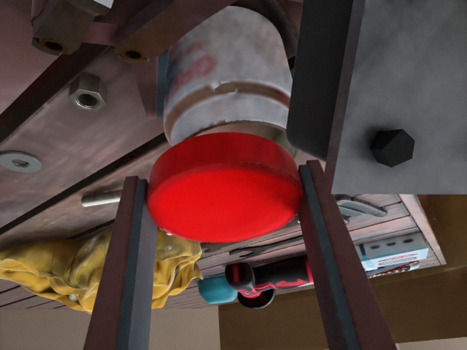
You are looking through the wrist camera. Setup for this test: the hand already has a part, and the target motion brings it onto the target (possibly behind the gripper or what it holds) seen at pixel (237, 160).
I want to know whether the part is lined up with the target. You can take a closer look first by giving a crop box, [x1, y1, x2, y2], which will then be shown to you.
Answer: [70, 0, 350, 280]
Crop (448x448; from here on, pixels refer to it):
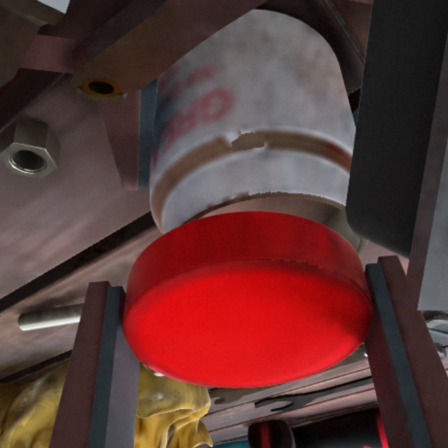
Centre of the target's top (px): (267, 256)
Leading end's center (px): (246, 291)
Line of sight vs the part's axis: 55°
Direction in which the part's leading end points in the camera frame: [-0.08, -0.80, 0.59]
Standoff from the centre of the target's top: 9.2 mm
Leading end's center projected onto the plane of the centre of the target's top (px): (243, 258)

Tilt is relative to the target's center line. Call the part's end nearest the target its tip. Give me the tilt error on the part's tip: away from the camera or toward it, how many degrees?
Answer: Away from the camera, 9°

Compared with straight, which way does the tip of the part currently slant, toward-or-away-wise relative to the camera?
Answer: Away from the camera

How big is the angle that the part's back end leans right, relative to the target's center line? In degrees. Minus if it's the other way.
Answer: -1

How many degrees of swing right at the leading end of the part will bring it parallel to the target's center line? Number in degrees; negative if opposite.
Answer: -1
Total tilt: 9°
